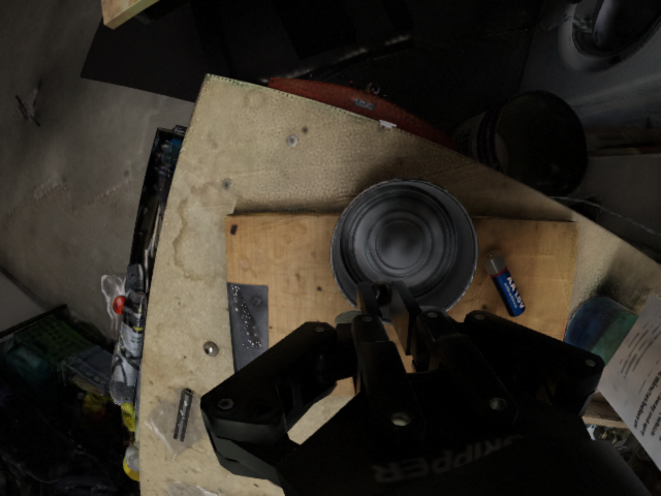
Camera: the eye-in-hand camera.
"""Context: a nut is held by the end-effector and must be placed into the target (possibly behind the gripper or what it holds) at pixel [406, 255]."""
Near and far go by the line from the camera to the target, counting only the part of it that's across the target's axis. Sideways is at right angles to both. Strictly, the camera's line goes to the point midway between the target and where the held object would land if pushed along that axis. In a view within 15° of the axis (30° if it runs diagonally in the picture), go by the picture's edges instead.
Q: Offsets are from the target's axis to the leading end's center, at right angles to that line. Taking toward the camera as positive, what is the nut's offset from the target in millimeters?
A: -9.7 mm

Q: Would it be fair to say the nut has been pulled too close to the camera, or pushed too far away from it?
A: pushed

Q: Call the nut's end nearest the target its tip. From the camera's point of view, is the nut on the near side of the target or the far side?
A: The far side.

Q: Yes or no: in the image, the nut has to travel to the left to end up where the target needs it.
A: No
